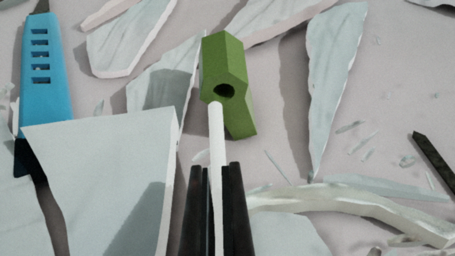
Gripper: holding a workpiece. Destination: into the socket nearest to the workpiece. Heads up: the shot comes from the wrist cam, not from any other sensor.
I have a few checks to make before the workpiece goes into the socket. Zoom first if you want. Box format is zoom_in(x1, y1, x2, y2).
zoom_in(160, 60, 260, 160)
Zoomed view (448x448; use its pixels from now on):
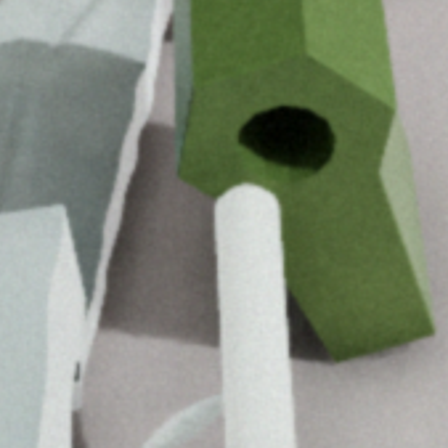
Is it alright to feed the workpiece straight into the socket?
No. Swing the workpiece's tail end 13.0 deg toward the viewer, pivoting on its leading end. Move the workpiece 4.7 mm to the right and 6.3 mm toward the viewer. Then push it straight in.
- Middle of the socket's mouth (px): x=285, y=144
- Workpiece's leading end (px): x=246, y=194
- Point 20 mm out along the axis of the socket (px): x=295, y=273
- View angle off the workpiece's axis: 54.6 deg
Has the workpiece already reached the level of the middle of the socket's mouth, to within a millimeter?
Yes
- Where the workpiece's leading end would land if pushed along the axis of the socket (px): x=245, y=191
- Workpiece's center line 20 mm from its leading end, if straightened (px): x=253, y=324
